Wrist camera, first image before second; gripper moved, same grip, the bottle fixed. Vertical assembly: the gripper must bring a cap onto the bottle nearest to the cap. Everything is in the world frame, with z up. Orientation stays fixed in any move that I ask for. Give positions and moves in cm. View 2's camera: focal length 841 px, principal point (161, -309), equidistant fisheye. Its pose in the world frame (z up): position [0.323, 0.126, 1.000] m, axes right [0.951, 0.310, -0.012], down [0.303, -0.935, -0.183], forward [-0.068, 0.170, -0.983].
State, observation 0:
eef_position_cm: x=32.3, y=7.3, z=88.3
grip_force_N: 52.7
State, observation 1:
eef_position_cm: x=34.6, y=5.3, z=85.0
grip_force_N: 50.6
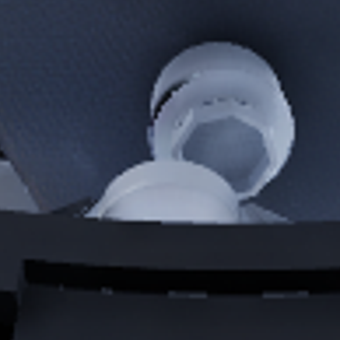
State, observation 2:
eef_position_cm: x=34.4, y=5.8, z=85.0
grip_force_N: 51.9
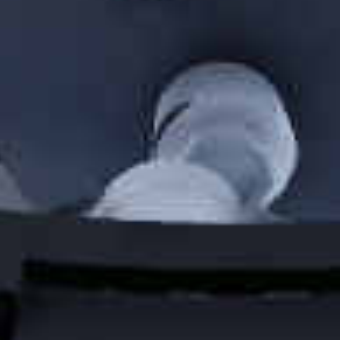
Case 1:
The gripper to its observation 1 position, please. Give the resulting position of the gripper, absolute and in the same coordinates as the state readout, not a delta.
x=34.6, y=5.3, z=85.0
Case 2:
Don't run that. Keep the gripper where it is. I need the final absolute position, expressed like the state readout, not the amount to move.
x=34.4, y=5.8, z=85.0
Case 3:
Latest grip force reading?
51.9 N
